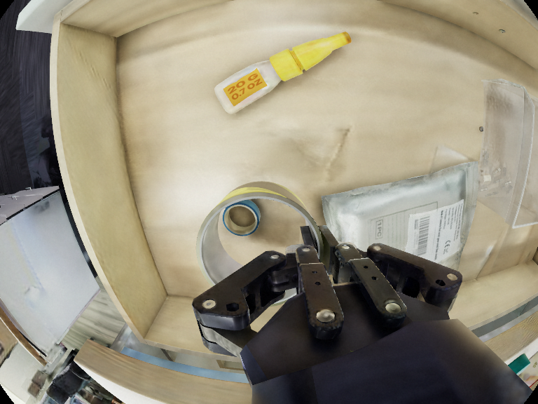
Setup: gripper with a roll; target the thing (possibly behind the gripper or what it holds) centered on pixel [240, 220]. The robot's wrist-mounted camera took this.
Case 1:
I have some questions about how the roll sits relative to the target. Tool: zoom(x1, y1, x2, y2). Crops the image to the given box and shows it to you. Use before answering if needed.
zoom(200, 150, 350, 300)
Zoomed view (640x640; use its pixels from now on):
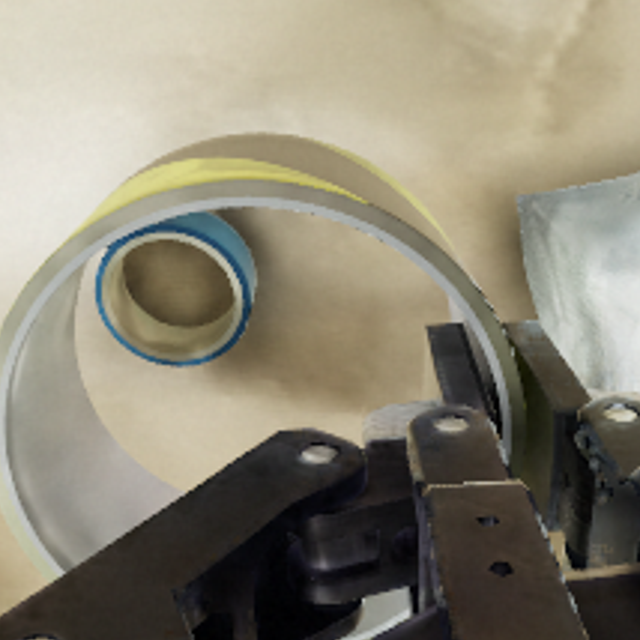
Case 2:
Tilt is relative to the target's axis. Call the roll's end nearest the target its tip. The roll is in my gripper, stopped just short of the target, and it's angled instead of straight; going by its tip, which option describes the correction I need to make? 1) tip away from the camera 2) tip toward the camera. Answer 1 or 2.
2
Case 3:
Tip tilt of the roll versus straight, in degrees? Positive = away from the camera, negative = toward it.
+11°
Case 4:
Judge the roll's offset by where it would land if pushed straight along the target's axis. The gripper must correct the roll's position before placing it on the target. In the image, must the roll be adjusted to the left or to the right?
To the left
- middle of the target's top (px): [171, 298]
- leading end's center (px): [261, 342]
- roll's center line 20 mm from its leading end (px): [258, 378]
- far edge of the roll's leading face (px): [204, 516]
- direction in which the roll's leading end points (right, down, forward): [0.00, -0.21, 0.98]
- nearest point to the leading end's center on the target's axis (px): [162, 320]
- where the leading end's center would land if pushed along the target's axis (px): [266, 319]
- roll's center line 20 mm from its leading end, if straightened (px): [250, 394]
